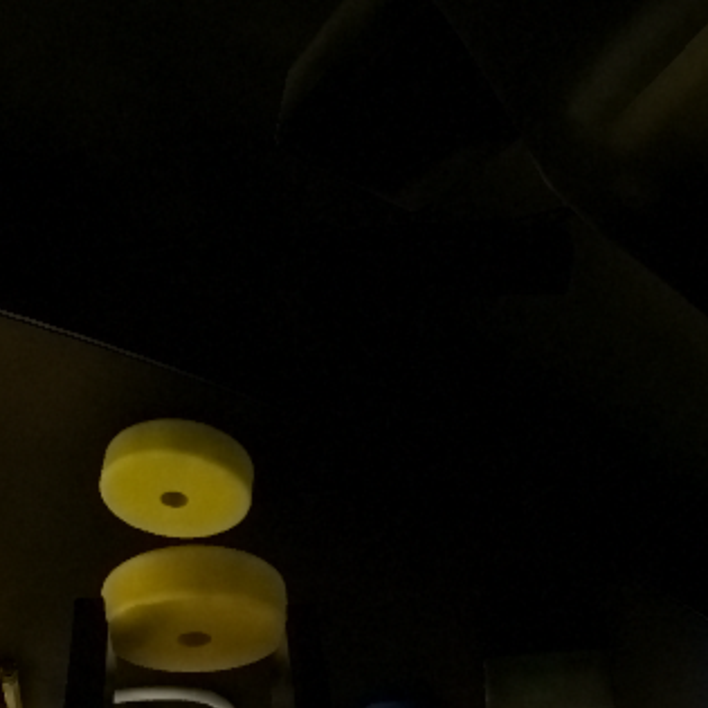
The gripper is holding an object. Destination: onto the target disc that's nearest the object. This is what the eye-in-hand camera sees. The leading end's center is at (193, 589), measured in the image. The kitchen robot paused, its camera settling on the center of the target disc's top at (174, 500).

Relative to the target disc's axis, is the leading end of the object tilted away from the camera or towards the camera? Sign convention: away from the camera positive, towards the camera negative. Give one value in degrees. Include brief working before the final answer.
Leading end at (193, 589)
10 mm back along its center line: (194, 635)
If it were straight, that would be at (188, 635)
The difference has a component of 0.5 px towards the camera
At about 2.06 px/mm, that's 0.5 / 2.06 = 0.2 mm
Its back end leans asin(0.2 / 10) = 1° that way, so its leading end points away from the camera
Answer: +1
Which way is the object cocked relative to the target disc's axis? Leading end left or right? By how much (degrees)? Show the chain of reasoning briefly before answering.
Leading end at (193, 589)
10 mm back along its center line: (194, 635)
If it were straight, that would be at (188, 635)
The difference has a component of 6.2 px right
At about 5.2 px/mm, that's 6.2 / 5.2 = 1.2 mm
Its back end leans asin(1.2 / 10) = 7° that way, so its leading end points left
Answer: 7 degrees left
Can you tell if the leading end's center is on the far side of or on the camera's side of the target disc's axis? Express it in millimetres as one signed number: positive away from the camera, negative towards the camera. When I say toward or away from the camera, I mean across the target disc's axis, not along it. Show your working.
Leading end at (193, 589), target disc at (174, 500)
Gap along the axis ≈ 31.0 mm
Pushed straight on, it lands at (208, 464)
Its miss has a component of 39.9 px towards the camera
Scale that way ≈ 2.51 px/mm
Offset = 39.9 / 2.51 = 15.9 mm
Answer: -15.9
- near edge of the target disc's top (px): (178, 454)
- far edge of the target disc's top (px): (170, 538)
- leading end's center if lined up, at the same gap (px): (158, 618)
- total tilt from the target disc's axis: 7 degrees
